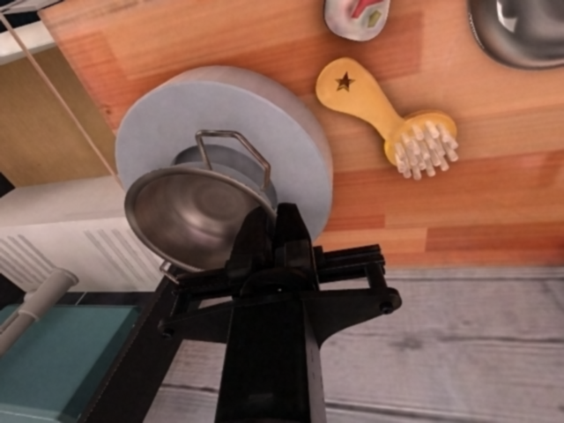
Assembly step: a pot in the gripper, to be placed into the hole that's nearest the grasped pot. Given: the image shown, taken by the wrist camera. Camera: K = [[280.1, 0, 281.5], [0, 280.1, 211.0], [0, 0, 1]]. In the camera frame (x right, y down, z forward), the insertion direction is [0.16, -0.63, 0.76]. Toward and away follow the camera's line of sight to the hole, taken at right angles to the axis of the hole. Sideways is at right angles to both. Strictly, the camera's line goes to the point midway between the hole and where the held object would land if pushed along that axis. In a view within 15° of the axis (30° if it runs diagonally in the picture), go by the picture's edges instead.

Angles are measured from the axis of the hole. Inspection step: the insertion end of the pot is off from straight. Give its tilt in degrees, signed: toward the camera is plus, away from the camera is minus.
2°
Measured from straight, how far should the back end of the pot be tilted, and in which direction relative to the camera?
2°, toward the camera
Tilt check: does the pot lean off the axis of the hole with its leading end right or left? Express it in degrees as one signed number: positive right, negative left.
-4
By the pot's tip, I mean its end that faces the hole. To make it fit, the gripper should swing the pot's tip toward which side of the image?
Right
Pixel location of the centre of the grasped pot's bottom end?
(219, 200)
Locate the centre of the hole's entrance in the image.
(222, 196)
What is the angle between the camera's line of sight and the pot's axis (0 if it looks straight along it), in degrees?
46
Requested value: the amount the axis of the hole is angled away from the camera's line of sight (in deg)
42
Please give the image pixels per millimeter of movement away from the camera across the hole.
1.1
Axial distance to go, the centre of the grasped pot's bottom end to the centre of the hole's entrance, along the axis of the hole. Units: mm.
6.0 mm
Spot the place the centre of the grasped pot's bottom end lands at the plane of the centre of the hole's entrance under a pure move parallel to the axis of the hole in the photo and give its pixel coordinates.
(222, 195)
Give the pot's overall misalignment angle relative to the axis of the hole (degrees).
5
